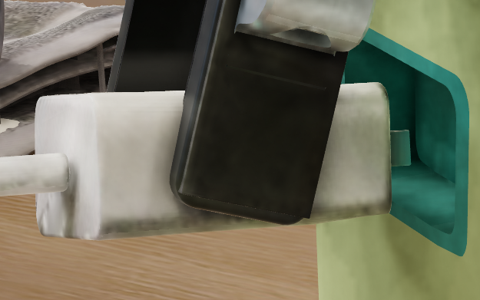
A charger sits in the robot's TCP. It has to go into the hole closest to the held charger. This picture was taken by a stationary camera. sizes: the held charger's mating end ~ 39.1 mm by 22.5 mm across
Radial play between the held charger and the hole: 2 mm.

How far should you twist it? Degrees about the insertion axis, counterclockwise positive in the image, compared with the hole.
-16
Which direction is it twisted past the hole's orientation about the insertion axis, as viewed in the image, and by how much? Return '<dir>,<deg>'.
counterclockwise,16
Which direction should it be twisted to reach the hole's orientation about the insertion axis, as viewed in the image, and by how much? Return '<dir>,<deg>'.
clockwise,16
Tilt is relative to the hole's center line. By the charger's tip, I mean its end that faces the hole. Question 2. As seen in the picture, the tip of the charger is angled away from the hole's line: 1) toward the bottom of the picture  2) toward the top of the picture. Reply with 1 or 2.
1
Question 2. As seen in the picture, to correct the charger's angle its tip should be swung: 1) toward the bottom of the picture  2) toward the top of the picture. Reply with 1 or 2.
2
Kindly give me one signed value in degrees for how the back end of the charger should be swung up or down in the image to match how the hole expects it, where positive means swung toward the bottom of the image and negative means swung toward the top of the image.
+5°
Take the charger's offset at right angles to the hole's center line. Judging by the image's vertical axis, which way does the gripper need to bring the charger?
Up
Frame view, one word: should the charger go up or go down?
up
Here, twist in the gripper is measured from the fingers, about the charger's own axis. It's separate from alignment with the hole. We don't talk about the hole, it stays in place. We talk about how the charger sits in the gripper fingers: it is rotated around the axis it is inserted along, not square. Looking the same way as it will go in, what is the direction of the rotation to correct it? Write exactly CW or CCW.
CW
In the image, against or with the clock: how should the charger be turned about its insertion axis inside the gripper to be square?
with the clock
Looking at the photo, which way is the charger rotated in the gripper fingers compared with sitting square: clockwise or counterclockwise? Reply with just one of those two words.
counterclockwise
